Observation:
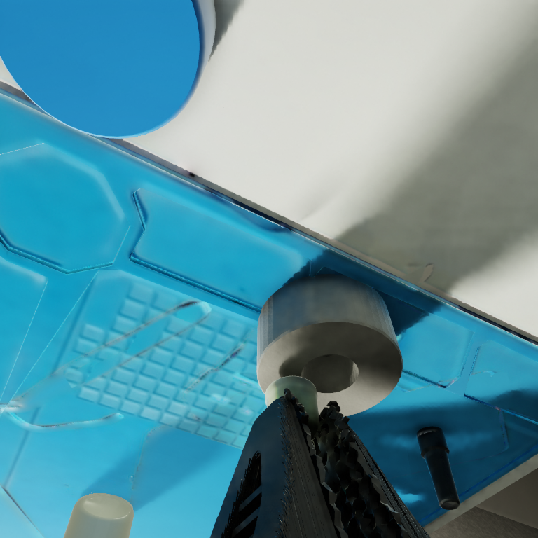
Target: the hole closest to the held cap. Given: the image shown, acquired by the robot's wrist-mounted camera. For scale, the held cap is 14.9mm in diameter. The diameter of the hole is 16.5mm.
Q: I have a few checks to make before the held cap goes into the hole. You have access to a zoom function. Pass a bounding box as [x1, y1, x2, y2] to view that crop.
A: [180, 280, 410, 510]
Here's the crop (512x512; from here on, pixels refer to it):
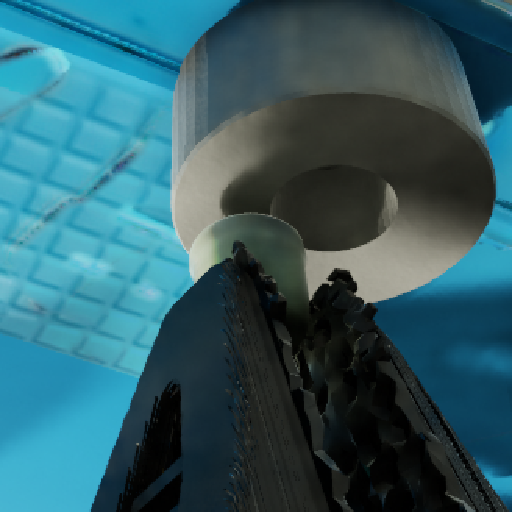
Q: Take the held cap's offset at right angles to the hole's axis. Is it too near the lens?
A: No
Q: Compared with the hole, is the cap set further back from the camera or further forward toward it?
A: Further back
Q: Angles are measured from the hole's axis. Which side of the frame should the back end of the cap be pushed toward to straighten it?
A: Left
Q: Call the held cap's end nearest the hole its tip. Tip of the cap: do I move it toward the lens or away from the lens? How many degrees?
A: Toward the lens, 4°
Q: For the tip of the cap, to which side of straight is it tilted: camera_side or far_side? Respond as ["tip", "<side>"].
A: ["tip", "far_side"]
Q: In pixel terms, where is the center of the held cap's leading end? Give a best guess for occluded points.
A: (246, 255)
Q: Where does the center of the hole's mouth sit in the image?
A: (333, 210)
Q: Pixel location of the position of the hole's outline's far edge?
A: (335, 251)
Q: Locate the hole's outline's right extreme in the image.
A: (398, 204)
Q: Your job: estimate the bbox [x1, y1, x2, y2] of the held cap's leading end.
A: [189, 212, 304, 295]
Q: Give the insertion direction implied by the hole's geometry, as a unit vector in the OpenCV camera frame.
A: [-0.01, -0.60, 0.80]
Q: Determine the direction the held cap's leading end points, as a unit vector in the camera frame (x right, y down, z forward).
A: [-0.04, -0.53, 0.85]
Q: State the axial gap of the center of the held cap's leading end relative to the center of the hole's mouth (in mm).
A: 4.6
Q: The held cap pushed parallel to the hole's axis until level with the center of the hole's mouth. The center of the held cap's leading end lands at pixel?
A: (245, 226)
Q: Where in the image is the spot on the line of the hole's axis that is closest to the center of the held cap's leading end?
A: (337, 238)
